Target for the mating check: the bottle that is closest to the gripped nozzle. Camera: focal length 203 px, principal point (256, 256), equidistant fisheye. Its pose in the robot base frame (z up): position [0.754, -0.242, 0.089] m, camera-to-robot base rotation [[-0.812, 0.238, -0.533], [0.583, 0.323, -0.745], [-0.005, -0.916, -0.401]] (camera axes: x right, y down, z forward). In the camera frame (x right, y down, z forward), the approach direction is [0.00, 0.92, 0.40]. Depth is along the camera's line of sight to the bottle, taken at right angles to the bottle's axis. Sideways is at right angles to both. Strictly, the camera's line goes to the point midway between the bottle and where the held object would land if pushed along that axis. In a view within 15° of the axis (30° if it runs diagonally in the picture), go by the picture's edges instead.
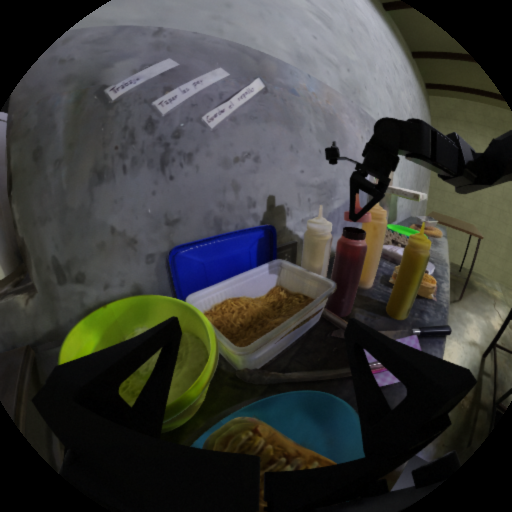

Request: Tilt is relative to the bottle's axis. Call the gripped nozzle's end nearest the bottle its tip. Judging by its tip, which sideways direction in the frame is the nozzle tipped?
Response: Right
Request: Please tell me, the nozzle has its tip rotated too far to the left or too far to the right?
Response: Too far to the right.
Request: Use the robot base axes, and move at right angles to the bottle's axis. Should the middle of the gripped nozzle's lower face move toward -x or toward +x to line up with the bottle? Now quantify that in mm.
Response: Hard to tell from this view: probably between 10.0 mm -x and 9.0 mm +x. A closer look or another angle would help.
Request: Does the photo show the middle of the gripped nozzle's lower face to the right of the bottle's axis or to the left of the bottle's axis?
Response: right
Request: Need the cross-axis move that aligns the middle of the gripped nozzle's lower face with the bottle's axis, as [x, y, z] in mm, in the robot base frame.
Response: [-2.4, -5.4, 0.0]
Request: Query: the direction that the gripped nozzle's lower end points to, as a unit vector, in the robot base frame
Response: [-0.01, 0.12, -0.99]
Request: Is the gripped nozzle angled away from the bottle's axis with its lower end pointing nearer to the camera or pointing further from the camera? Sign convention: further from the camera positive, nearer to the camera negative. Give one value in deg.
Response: -3
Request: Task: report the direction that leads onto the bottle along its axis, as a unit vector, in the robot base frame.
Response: [0.00, 0.00, -1.00]
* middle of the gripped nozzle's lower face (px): (357, 220)
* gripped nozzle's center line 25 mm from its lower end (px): (357, 208)
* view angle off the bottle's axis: 76 degrees
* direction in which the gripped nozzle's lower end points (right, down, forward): [0.08, 0.95, 0.31]
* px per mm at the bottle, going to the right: 0.5
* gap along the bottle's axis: 21.4 mm
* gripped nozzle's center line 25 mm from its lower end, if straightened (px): (359, 208)
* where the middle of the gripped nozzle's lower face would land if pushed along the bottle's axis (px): (356, 230)
